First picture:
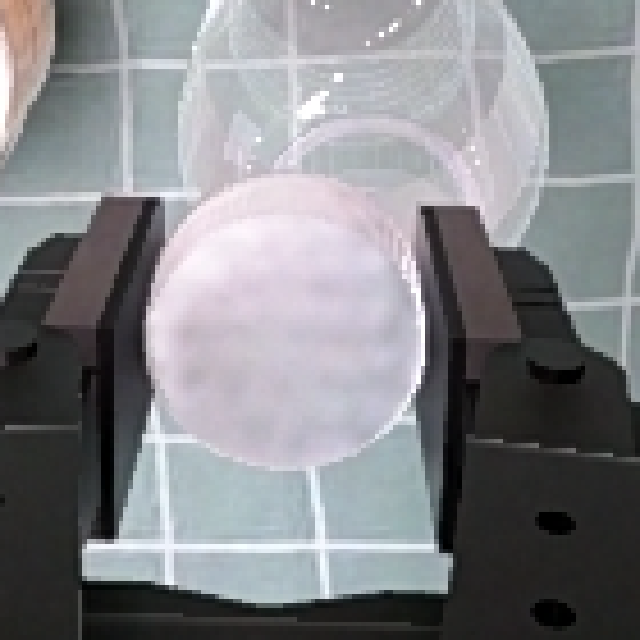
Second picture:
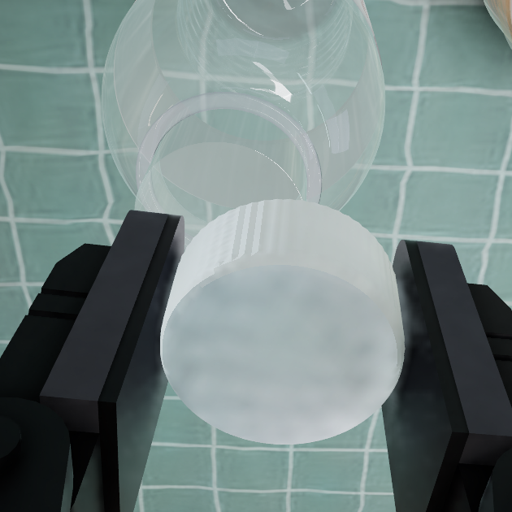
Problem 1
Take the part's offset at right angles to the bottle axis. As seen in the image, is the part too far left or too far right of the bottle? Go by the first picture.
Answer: Too far left
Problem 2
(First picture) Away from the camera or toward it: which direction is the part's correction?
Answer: Away from the camera.
